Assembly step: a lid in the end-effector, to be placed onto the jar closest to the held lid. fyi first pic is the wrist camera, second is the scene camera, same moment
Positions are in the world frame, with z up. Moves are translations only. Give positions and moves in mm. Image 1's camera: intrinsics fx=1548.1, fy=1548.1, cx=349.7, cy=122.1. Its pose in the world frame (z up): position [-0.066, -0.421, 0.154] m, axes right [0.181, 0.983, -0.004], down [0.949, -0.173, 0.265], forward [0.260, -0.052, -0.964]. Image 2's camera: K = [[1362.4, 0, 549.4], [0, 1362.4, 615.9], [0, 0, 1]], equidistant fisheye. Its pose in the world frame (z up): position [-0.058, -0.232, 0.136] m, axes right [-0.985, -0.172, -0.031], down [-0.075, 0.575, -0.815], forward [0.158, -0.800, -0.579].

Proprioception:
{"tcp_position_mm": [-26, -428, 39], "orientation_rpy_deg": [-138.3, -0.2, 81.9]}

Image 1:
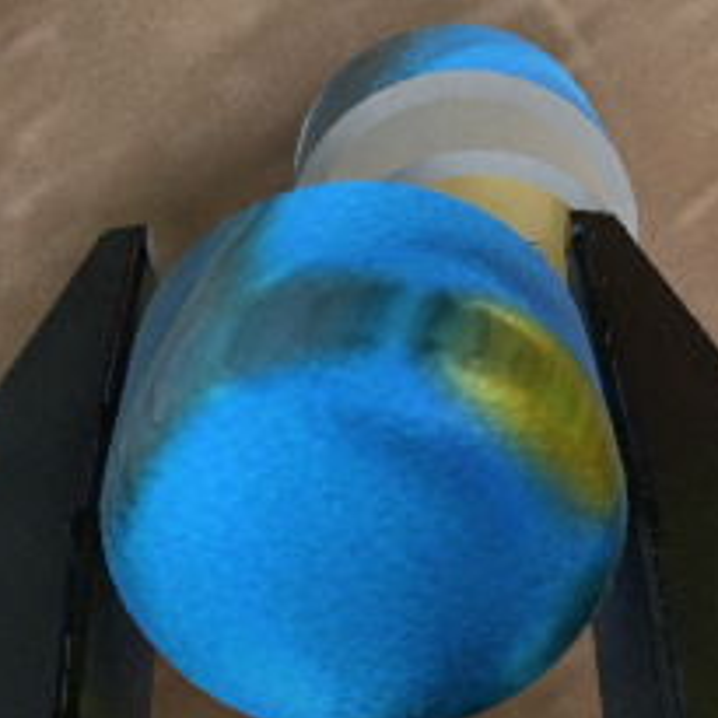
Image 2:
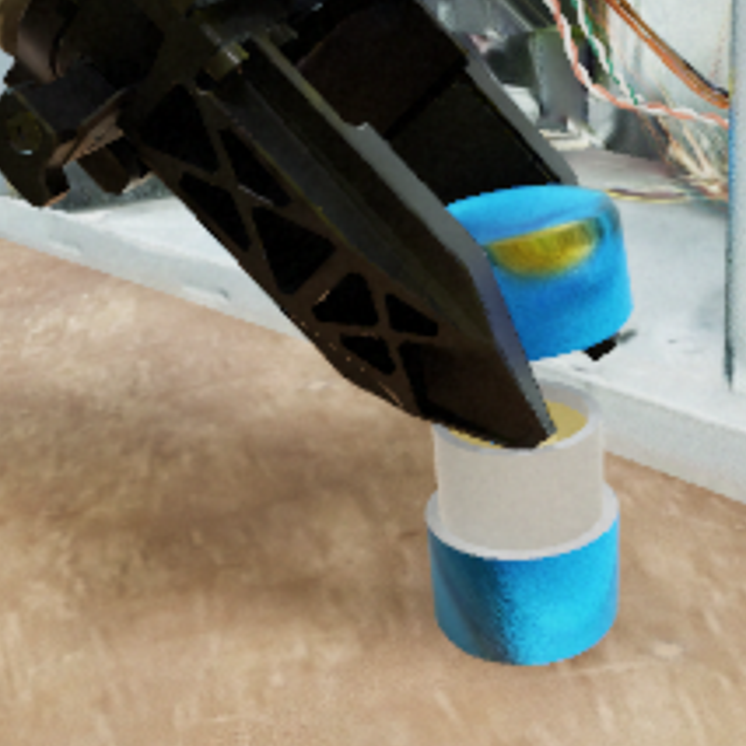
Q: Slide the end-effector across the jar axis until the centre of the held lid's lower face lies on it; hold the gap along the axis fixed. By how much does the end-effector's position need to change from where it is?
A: [1, 9, 0]
